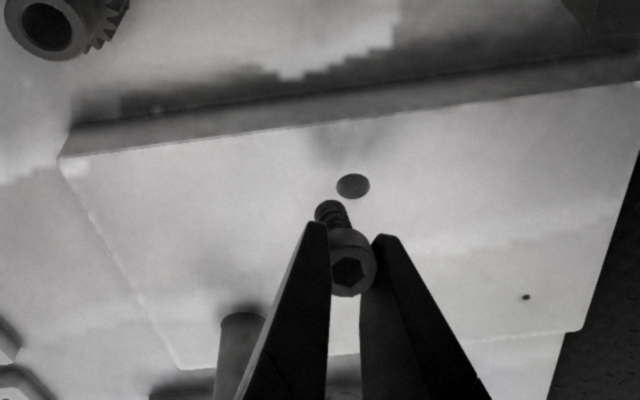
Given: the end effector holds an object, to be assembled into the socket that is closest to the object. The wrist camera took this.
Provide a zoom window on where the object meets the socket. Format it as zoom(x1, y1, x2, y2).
zoom(240, 90, 460, 310)
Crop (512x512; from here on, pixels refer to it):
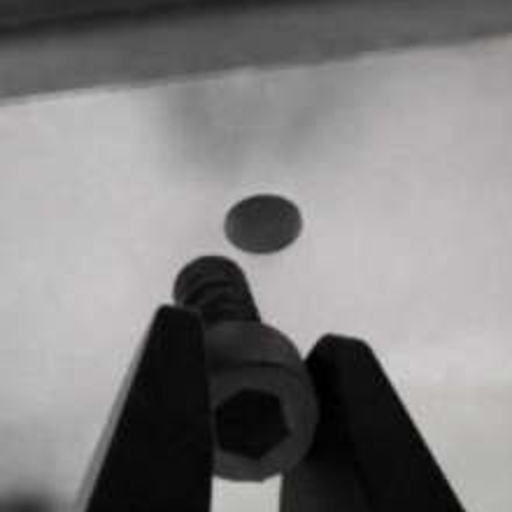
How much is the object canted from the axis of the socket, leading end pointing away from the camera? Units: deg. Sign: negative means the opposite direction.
18
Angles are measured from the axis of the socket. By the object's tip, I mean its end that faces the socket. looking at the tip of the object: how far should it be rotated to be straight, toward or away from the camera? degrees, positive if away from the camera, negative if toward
-18°
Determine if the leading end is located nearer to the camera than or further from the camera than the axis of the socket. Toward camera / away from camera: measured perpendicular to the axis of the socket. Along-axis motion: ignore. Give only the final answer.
Nearer
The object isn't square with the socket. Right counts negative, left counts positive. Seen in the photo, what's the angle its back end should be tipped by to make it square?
7°
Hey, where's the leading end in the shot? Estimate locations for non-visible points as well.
[209, 287]
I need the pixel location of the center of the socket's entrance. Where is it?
[263, 225]
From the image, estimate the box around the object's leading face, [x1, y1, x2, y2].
[171, 253, 246, 321]
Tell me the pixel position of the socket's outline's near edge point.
[261, 195]
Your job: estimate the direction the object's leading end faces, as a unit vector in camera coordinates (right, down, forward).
[-0.11, -0.40, 0.91]
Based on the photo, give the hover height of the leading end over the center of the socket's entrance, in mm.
12
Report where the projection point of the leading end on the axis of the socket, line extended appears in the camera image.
[271, 296]
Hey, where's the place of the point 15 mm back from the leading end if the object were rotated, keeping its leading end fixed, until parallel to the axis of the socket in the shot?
[215, 391]
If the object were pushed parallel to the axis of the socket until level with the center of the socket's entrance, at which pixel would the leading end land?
[205, 216]
